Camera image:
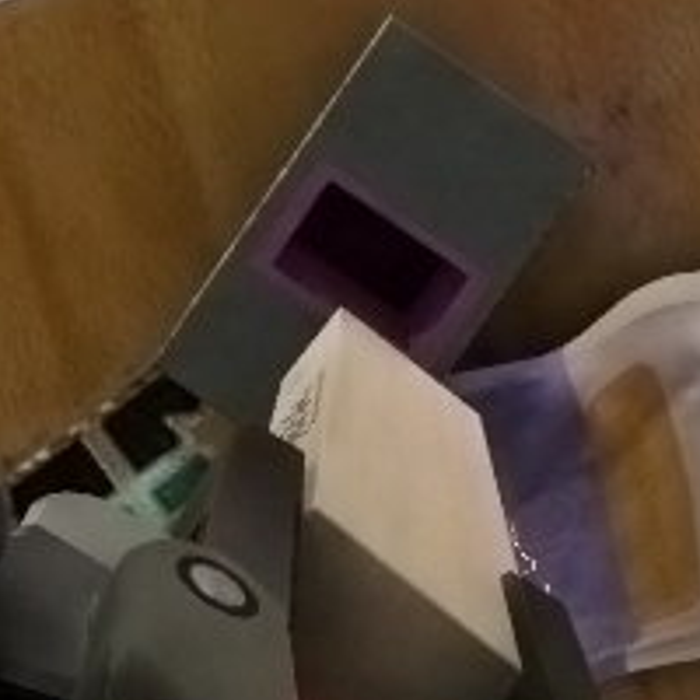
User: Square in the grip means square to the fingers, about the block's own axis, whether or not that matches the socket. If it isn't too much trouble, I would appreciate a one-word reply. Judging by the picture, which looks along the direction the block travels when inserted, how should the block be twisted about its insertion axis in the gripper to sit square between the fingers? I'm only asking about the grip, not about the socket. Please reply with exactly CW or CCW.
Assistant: CCW
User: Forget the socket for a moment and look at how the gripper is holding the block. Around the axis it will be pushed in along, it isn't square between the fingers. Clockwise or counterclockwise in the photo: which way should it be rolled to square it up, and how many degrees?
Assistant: counterclockwise, 7 degrees
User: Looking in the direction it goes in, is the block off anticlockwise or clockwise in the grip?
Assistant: clockwise
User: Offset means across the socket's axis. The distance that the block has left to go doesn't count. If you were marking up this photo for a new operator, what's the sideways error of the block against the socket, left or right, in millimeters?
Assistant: Right, 1 mm
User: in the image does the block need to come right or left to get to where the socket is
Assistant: left
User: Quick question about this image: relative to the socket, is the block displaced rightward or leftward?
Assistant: It's displaced rightward.
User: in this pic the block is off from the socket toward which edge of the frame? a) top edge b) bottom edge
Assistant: b
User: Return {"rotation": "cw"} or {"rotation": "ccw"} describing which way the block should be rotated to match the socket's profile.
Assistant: {"rotation": "ccw"}
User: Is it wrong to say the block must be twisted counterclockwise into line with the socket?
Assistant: No
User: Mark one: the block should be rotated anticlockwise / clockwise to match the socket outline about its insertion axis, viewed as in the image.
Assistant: anticlockwise
